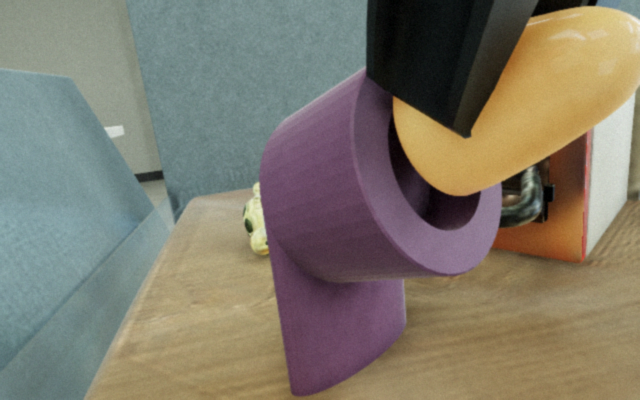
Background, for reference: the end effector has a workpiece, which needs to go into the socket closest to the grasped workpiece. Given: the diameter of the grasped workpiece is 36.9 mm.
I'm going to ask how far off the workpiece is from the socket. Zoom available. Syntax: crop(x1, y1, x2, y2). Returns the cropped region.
crop(280, 0, 640, 360)
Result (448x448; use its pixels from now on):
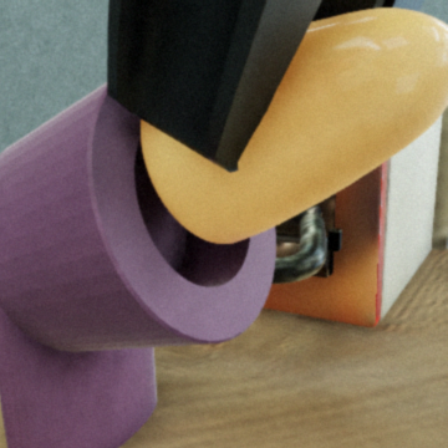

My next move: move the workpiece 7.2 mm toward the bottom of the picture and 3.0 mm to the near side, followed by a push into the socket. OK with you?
No. Swing the workpiece's back end 4° to the far side, pivoting on its leading end. Then make that move, and guide it straight in.

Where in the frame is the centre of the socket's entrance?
(198, 197)

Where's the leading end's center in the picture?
(201, 159)

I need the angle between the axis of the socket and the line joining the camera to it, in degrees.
56°

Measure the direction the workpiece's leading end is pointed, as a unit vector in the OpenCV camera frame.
[-0.53, 0.21, 0.82]

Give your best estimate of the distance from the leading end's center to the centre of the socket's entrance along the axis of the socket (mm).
1.8 mm

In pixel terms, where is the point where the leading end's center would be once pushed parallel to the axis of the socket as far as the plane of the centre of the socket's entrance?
(194, 162)
